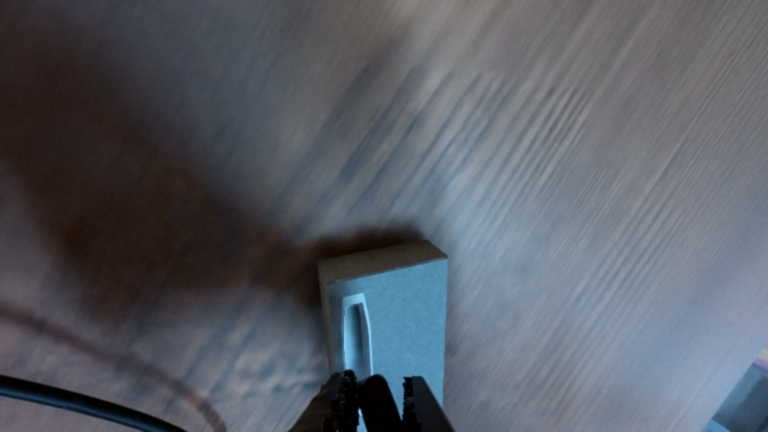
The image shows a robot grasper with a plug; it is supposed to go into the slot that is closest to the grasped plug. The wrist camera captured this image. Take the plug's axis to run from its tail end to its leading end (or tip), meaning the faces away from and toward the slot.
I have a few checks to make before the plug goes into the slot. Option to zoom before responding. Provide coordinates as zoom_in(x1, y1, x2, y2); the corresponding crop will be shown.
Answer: zoom_in(250, 192, 490, 432)
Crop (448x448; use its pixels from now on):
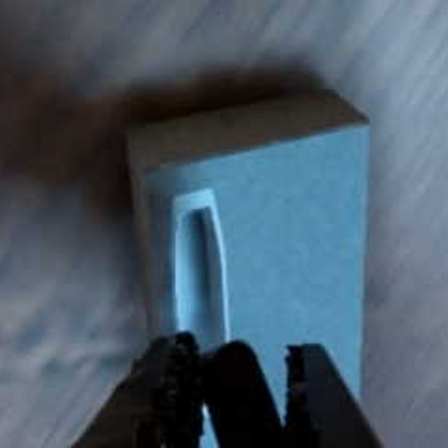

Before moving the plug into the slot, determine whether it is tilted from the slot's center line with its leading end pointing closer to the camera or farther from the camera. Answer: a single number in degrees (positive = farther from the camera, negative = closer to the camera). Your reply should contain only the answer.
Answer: -22

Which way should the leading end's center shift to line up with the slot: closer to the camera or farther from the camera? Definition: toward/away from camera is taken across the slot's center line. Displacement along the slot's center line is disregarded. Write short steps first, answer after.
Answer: Leading end at [222, 365], slot at [201, 313]
Gap along the axis ≈ 18.7 mm
Pushed straight in, it lands at [188, 284]
Its miss has a component of 31.9 px closer to the camera
Scale that way ≈ 4.32 px/mm
Offset = 31.9 / 4.32 = 7.4 mm
=> Farther

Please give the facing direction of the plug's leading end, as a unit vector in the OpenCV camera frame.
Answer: [-0.37, -0.64, 0.67]

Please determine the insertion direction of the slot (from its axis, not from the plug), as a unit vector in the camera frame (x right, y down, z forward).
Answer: [-0.36, -0.31, 0.88]
